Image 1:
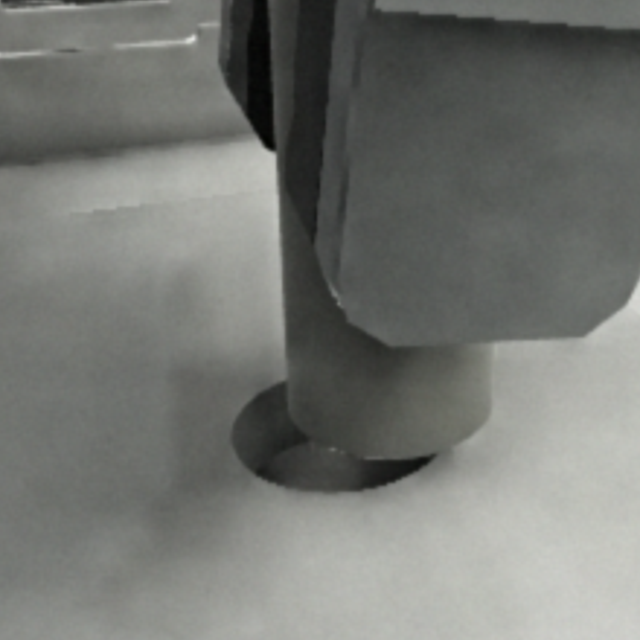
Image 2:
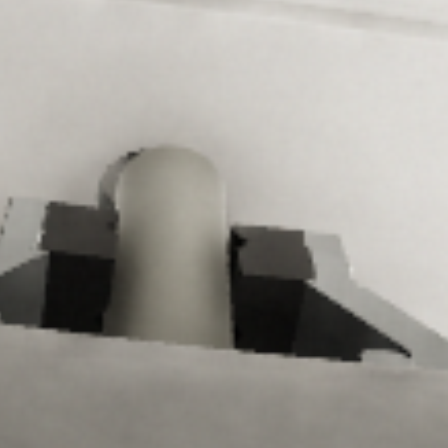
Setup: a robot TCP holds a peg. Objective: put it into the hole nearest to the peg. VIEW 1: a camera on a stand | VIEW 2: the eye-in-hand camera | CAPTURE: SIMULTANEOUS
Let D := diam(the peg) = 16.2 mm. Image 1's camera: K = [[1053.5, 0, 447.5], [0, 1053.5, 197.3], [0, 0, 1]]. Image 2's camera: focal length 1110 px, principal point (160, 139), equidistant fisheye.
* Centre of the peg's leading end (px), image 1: (391, 401)
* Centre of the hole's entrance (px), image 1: (341, 423)
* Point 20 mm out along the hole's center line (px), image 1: (330, 192)
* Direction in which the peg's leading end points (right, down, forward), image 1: [-0.02, 0.93, 0.38]
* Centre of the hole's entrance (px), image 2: (153, 198)
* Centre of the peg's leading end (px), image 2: (170, 190)
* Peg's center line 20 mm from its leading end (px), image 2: (169, 267)
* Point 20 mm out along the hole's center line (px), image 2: (147, 276)
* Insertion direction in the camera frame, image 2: [0.04, -0.50, 0.87]
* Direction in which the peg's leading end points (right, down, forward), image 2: [0.02, -0.48, 0.87]
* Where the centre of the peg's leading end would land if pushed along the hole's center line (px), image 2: (171, 181)
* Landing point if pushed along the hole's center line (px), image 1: (392, 430)
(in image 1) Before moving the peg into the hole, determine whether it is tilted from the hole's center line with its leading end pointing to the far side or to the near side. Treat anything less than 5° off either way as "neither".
neither
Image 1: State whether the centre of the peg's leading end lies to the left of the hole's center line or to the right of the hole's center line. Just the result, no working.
Right
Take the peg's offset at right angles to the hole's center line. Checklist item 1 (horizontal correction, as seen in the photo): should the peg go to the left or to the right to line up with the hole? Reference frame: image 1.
Left
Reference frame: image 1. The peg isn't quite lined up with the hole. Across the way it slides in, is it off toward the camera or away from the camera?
toward
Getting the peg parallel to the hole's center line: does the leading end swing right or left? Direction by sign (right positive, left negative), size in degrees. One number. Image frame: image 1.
1
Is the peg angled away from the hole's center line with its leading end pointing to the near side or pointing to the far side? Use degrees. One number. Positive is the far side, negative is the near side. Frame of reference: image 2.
1
